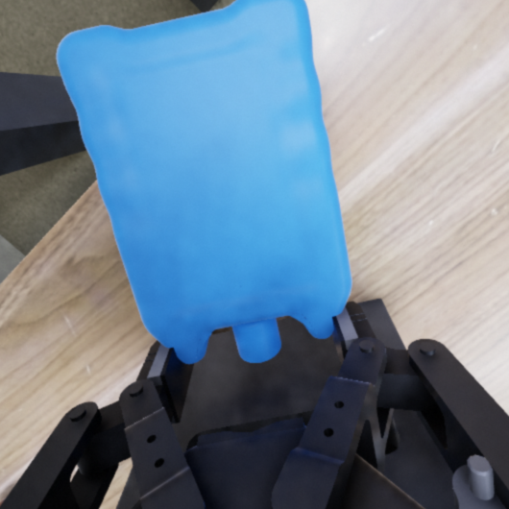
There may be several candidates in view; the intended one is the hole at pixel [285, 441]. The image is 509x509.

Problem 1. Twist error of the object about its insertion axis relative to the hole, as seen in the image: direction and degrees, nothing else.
counterclockwise 3°

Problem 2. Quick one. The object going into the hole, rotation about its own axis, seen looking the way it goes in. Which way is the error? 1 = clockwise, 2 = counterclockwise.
2

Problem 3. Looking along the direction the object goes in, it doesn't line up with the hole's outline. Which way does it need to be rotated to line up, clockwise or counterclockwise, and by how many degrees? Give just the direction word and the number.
clockwise 3

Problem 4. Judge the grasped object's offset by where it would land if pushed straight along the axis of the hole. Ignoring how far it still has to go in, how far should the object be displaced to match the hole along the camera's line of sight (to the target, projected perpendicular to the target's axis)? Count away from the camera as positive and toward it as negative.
-27 mm

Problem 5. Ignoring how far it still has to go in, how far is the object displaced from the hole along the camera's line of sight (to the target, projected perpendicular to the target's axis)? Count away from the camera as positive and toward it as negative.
+27 mm

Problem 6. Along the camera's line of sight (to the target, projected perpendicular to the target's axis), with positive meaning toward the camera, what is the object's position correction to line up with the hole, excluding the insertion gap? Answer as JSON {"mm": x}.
{"mm": 27}

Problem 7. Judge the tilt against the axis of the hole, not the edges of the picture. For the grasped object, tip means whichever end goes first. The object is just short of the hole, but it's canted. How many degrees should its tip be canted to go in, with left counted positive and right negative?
-4°

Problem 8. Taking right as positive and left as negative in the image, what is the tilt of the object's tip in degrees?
-4°
